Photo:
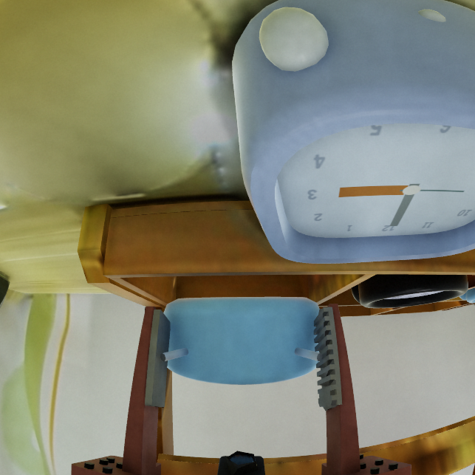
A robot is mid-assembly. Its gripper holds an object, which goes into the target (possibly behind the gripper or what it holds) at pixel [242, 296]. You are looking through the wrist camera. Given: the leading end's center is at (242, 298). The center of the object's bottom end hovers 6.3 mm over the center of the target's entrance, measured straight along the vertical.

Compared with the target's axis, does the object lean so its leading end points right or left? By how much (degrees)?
0 degrees
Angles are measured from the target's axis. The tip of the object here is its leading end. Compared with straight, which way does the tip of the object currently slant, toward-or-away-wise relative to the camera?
Toward the camera
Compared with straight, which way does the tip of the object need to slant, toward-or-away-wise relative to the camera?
Away from the camera
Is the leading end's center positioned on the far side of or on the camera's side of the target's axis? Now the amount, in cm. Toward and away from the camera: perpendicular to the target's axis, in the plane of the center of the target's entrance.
Can't tell exactly from this view: somewhere between 3.40 cm to the camera's side and 1.60 cm to the camera's side. I'd look again from closer, or from another side.
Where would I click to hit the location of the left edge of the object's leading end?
(174, 299)
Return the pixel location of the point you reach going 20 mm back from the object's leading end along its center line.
(242, 333)
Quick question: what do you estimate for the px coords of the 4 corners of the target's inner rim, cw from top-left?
(119, 277), (367, 274), (308, 306), (173, 307)
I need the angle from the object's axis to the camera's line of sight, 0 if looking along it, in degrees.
89
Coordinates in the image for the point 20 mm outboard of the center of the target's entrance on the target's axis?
(242, 326)
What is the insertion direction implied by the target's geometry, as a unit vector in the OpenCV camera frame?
[0.00, -0.98, 0.20]
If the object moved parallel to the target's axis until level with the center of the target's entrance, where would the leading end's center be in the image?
(241, 287)
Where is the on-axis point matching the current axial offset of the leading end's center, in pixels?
(242, 305)
